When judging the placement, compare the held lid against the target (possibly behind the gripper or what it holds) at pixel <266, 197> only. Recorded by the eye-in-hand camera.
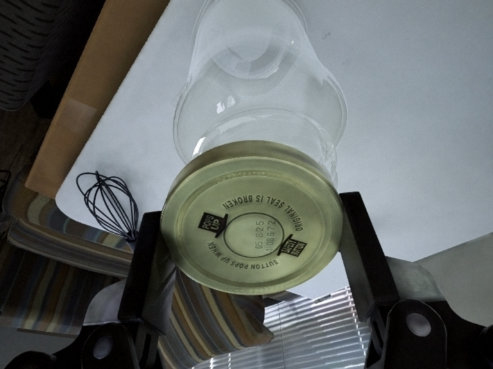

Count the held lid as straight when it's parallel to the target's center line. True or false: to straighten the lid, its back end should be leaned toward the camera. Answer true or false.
false
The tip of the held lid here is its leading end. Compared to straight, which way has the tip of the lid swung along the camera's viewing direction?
Away from the camera
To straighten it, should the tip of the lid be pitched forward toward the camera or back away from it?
The tip should be pitched forward toward the camera.
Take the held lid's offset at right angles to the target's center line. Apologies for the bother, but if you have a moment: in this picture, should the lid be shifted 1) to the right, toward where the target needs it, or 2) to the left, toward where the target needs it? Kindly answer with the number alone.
1
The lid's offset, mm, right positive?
-6.4 mm
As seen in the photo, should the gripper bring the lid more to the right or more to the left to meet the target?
It should bring it more to the right.
